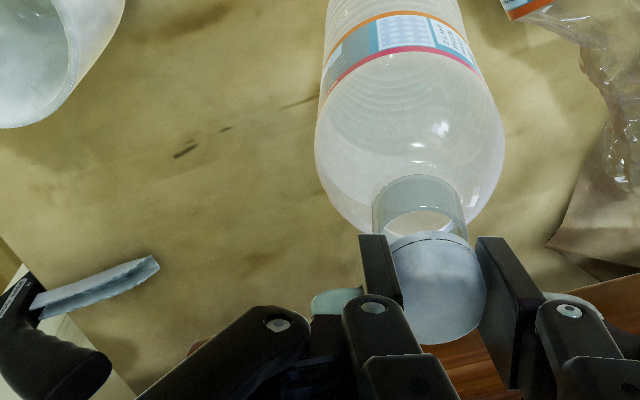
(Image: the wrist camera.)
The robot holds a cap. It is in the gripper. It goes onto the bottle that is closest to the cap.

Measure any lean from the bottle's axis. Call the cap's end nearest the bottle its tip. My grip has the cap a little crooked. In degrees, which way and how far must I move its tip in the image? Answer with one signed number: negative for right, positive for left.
-4°
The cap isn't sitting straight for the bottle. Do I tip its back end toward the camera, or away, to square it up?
Toward
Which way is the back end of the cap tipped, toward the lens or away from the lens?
Away from the lens
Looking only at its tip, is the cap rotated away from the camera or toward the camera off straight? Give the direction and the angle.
Toward the camera, 2°
